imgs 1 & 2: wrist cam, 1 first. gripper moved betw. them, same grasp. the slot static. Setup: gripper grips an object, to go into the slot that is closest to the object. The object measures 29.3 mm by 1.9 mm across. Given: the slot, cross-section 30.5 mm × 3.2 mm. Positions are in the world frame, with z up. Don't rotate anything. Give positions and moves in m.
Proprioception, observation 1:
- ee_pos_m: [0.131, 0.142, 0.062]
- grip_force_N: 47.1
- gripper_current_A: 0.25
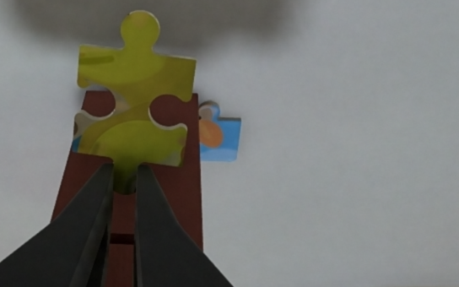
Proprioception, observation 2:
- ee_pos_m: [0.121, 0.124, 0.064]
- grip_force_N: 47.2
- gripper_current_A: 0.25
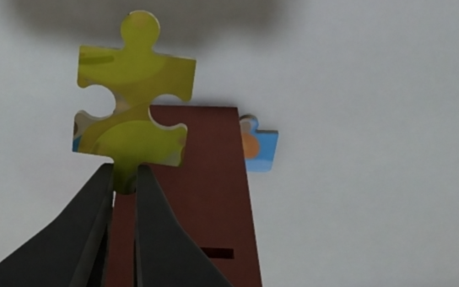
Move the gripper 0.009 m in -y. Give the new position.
[0.121, 0.115, 0.064]
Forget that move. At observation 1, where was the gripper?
[0.131, 0.142, 0.062]
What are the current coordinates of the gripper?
[0.121, 0.124, 0.064]
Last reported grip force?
47.2 N
